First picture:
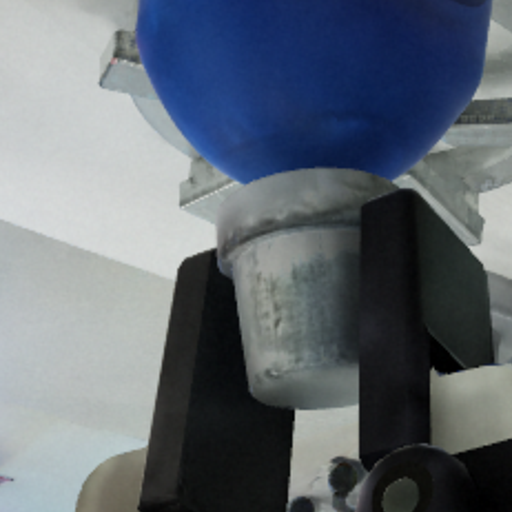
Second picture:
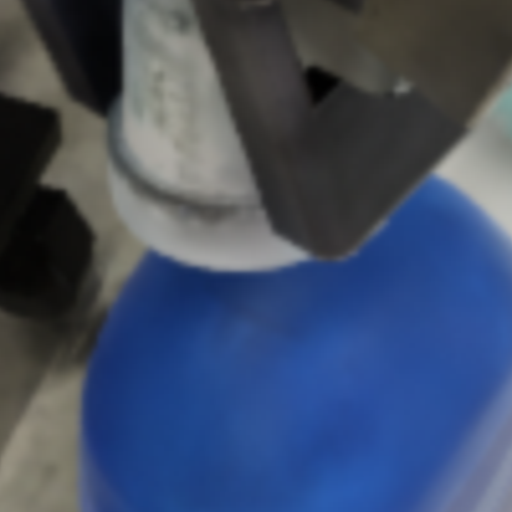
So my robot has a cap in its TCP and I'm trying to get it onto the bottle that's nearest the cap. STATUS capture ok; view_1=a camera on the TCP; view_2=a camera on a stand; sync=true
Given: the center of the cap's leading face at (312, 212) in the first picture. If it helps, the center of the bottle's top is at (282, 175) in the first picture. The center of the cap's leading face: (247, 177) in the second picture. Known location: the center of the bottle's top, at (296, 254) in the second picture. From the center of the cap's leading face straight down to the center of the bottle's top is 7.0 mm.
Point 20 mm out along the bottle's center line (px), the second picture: (299, 111)
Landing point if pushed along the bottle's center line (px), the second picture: (247, 225)

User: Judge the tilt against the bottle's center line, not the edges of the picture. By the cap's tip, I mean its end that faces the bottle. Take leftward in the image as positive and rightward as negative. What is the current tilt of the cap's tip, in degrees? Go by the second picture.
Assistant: -2°

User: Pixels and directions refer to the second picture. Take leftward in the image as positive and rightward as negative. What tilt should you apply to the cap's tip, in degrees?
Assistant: 2°
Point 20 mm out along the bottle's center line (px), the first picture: (268, 310)
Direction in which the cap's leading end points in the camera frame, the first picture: [-0.07, -0.85, 0.53]
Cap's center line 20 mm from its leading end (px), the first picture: (324, 356)

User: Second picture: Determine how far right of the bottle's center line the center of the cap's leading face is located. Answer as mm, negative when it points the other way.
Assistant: -4.6

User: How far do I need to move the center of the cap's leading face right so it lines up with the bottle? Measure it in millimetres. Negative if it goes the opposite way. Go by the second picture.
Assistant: 4.6
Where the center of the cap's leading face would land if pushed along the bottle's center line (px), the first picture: (316, 165)

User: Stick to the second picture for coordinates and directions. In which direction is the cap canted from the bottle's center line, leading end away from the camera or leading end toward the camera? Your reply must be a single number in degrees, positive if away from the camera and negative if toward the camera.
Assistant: -9

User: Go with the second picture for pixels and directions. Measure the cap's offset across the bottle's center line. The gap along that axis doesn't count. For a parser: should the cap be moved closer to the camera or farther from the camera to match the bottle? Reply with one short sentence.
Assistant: It should be moved closer to the camera.

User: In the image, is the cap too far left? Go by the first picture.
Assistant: No

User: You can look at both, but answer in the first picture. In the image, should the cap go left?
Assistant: Yes

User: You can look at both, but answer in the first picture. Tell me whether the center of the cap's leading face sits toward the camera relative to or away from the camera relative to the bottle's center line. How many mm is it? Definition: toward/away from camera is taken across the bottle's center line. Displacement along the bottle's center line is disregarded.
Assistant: Toward, 3.8 mm

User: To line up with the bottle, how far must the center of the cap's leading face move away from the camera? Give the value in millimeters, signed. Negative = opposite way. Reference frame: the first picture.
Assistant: 3.8
